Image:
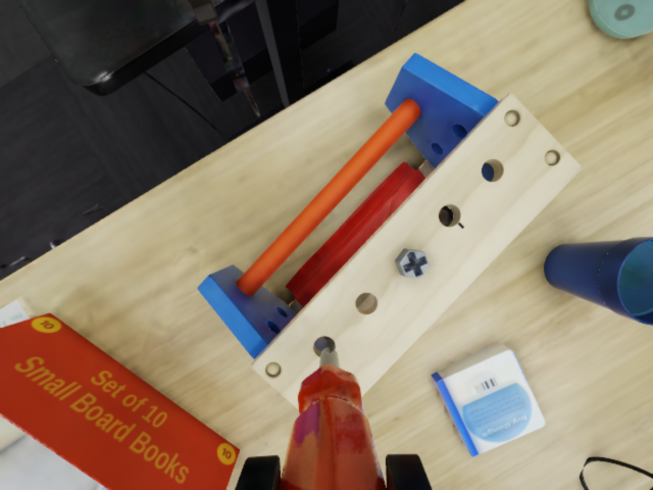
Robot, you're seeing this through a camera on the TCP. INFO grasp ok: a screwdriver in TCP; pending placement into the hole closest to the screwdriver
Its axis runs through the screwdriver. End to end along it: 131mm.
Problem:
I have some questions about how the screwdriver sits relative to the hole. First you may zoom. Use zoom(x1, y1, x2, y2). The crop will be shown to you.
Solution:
zoom(270, 300, 380, 410)
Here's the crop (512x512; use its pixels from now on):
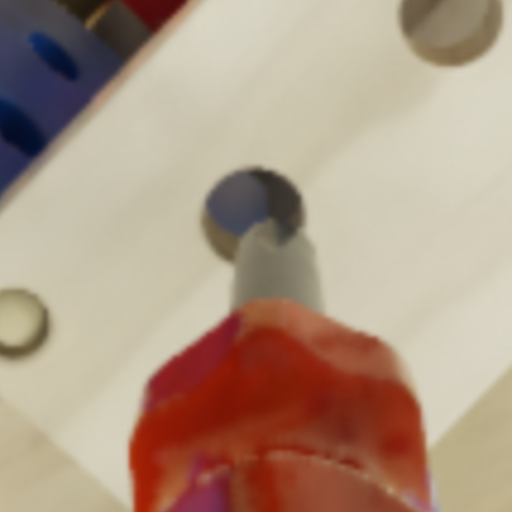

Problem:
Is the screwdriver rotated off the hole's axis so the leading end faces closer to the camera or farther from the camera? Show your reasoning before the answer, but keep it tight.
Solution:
If it were straight, the screwdriver would be seen about 26° from end-on
It's seen about 19° from end-on
Its rear end leans 26 - 19 = 7° closer to the camera, so its leading end points farther from the camera
=> Farther

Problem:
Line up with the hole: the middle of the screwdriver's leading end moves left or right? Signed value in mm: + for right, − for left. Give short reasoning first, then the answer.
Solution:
Leading end at (275, 233), hole at (254, 218)
Gap along the axis ≈ 17.6 mm
Pushed straight in, it lands at (270, 176)
Its miss has a component of 19.0 px right
Scale that way ≈ 7.02 px/mm
Offset = 19.0 / 7.02 = 2.7 mm
=> -2.7

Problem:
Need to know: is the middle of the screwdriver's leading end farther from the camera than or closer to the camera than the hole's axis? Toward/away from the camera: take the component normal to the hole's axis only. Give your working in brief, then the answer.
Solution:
Leading end at (275, 233), hole at (254, 218)
Gap along the axis ≈ 17.6 mm
Pushed straight in, it lands at (270, 176)
Its miss has a component of 40.3 px closer to the camera
Scale that way ≈ 6.77 px/mm
Offset = 40.3 / 6.77 = 6.0 mm
=> Closer
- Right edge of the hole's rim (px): (305, 214)
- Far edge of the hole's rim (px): (257, 267)
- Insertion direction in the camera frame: [-0.03, -0.06, 1.00]
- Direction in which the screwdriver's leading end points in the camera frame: [0.00, 0.06, 1.00]
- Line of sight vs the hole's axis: 25°
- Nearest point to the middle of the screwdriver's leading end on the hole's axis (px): (257, 280)
